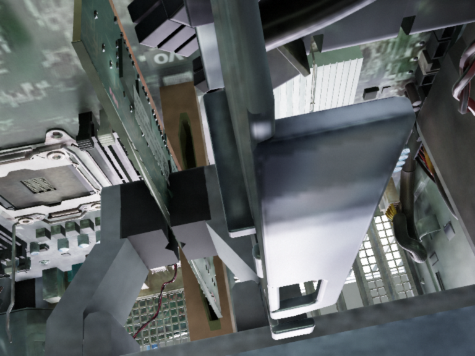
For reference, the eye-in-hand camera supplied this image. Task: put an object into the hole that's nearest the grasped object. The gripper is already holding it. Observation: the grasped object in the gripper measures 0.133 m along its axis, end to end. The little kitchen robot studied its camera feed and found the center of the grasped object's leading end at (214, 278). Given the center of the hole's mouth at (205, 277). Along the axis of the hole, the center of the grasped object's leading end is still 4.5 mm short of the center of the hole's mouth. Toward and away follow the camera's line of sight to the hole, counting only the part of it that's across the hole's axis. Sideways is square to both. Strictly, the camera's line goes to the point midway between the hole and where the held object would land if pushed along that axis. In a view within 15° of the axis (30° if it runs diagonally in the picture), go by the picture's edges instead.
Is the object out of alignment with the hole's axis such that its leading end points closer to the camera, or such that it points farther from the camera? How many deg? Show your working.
Leading end at (214, 278)
50 mm back along its center line: (186, 217)
If it were straight, that would be at (194, 235)
The difference has a component of 20.9 px farther from the camera
At about 3.16 px/mm, that's 20.9 / 3.16 = 6.6 mm
Its rear end leans asin(6.6 / 50) = 8° that way, so its leading end points closer to the camera
Final answer: closer, 8°
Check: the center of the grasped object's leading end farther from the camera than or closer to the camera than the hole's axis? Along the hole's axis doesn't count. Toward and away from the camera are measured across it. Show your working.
Leading end at (214, 278), hole at (205, 277)
Gap along the axis ≈ 4.5 mm
Pushed straight in, it lands at (216, 281)
Its miss has a component of 8.0 px closer to the camera
Scale that way ≈ 2.52 px/mm
Offset = 8.0 / 2.52 = 3.2 mm
Final answer: closer
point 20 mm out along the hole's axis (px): (198, 263)
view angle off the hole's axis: 16°
